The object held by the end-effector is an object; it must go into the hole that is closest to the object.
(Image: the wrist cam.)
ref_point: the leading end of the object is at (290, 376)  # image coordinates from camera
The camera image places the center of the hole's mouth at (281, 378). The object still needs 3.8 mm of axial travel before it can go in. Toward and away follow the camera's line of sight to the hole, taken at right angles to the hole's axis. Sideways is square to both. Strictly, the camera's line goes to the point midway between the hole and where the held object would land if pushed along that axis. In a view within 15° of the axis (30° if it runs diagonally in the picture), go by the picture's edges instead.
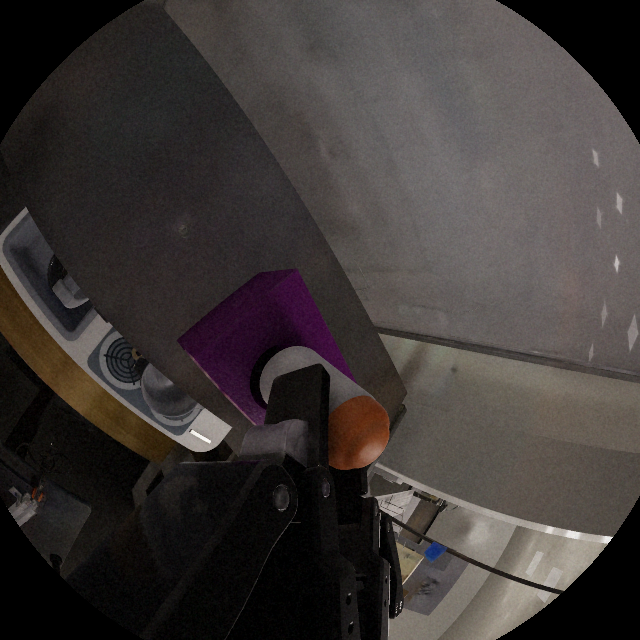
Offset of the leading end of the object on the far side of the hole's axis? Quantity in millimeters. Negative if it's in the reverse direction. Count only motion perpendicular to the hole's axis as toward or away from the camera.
1.7
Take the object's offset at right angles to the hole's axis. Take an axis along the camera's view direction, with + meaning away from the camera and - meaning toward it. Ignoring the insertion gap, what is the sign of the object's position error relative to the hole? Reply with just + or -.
+
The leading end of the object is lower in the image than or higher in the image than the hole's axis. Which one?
higher
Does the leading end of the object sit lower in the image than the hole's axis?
no
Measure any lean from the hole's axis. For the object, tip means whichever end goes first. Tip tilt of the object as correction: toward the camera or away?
As correction, the tip should be tilted 2° toward the camera.
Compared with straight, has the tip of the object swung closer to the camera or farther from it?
farther
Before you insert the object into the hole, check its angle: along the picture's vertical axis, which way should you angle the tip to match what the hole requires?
Down
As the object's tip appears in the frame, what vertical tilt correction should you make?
Tip tilted down
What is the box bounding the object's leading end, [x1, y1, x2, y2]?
[259, 345, 318, 405]
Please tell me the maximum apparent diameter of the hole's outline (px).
69 px
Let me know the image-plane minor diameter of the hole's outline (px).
55 px
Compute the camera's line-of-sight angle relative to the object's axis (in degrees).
39 degrees
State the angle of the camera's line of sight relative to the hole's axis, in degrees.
38 degrees
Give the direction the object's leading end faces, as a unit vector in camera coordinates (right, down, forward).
[-0.55, -0.26, 0.80]
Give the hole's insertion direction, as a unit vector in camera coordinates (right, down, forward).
[-0.67, -0.10, 0.73]
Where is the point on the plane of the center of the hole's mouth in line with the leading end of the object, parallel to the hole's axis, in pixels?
(285, 374)
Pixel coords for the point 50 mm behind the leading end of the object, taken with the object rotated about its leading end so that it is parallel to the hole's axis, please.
(372, 411)
